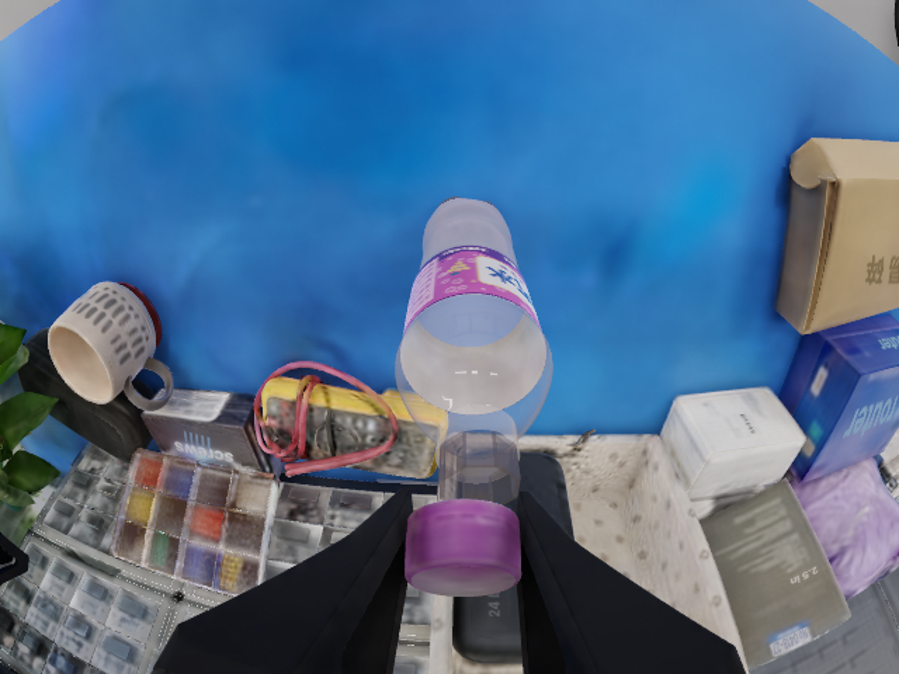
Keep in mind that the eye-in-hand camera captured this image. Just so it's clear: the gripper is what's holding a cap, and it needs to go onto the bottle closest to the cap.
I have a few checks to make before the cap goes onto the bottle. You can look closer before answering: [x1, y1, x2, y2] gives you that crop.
[400, 410, 620, 630]
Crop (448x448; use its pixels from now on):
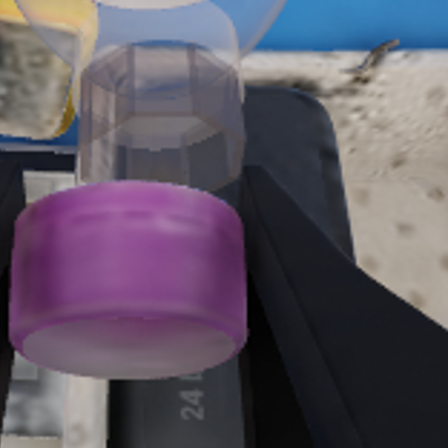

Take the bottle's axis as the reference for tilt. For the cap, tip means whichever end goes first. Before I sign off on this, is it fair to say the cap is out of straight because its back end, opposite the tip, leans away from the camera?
Yes

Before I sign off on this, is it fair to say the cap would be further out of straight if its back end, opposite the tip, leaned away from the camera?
Yes

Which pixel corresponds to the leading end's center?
[128, 233]

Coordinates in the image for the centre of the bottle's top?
[161, 161]

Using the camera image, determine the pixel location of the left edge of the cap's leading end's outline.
[14, 233]

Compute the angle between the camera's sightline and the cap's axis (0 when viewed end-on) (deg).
64

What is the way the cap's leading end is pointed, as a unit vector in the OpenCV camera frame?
[0.02, -0.62, 0.79]

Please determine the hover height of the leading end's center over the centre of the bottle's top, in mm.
12.0

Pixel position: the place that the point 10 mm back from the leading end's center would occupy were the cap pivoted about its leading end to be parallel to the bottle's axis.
[128, 298]

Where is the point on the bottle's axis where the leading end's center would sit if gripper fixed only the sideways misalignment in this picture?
[164, 232]

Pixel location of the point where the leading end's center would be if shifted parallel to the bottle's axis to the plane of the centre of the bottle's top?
[127, 162]
